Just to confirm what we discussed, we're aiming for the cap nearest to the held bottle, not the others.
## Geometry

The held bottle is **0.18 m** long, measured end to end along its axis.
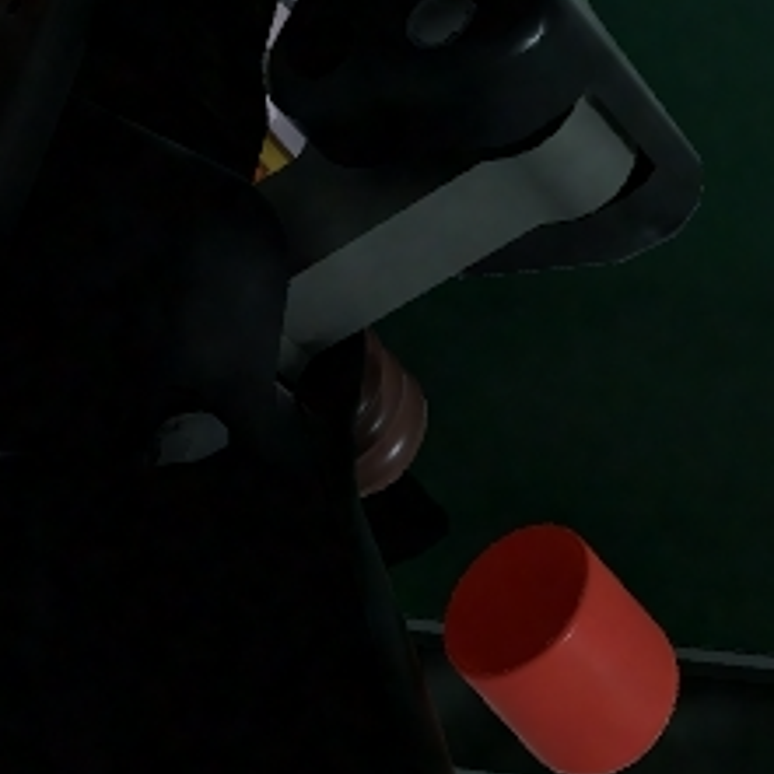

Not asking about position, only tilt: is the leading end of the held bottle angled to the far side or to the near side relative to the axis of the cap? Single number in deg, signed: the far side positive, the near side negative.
+14

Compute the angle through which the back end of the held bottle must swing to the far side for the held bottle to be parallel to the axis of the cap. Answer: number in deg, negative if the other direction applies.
+14

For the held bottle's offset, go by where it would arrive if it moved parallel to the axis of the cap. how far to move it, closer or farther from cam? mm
closer, 9 mm
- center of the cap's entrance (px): (513,597)
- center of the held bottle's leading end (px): (366,436)
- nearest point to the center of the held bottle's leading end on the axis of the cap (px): (386,455)
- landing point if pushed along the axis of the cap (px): (488,571)
